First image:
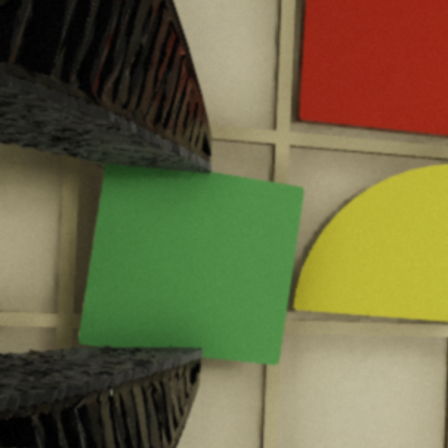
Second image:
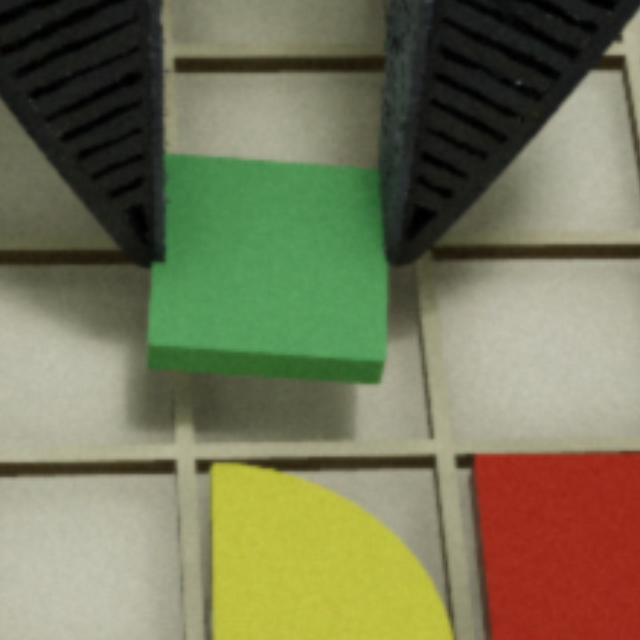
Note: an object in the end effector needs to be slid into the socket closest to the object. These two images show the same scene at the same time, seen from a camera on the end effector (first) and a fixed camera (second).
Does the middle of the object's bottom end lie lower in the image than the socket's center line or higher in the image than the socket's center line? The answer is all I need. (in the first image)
lower
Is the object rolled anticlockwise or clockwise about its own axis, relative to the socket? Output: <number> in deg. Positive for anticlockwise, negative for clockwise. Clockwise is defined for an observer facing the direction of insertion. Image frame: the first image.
-6
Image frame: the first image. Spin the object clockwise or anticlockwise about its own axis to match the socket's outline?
anticlockwise
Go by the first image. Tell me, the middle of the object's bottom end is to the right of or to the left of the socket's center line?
right
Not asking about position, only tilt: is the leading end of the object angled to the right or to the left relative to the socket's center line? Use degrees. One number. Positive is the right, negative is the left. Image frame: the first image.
-1
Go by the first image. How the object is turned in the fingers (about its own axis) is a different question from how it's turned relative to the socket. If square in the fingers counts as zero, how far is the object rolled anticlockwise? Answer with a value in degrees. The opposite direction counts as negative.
-5
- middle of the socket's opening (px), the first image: (177, 226)
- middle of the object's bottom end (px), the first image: (192, 263)
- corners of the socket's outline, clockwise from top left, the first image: (80, 126), (277, 143), (269, 320), (71, 314)
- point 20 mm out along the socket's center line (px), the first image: (187, 221)
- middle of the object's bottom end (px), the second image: (268, 279)
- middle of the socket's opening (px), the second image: (306, 342)
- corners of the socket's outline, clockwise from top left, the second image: (182, 247), (414, 245), (435, 441), (193, 444)
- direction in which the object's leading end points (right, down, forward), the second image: [-0.08, 0.53, 0.84]
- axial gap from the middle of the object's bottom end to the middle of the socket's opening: 14.9 mm
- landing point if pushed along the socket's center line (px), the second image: (259, 351)
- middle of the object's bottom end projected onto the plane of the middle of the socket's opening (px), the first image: (184, 263)
